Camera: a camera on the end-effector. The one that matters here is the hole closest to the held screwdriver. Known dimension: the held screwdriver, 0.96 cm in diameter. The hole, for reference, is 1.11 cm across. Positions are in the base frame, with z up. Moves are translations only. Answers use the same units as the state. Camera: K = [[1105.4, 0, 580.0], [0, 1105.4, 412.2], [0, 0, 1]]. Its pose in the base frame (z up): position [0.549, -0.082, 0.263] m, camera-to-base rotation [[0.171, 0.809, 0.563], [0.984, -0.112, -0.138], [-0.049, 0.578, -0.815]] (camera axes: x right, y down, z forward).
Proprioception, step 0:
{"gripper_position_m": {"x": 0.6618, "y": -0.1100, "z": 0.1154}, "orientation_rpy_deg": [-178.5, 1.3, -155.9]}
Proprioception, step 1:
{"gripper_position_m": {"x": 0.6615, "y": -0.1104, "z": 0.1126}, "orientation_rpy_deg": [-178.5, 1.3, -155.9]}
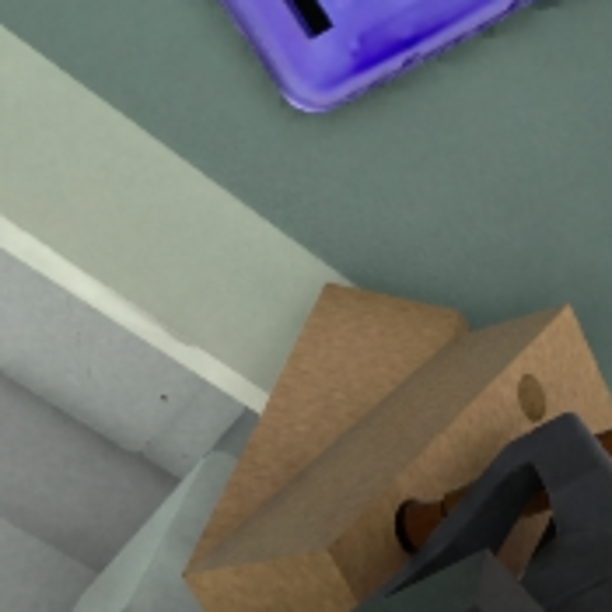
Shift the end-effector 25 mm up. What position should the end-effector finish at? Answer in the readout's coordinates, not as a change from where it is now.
{"x": 0.6615, "y": -0.1104, "z": 0.1376}
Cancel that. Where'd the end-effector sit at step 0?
{"x": 0.6618, "y": -0.1100, "z": 0.1154}
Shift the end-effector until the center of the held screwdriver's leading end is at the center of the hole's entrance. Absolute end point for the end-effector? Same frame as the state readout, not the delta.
{"x": 0.6630, "y": -0.1123, "z": 0.1106}
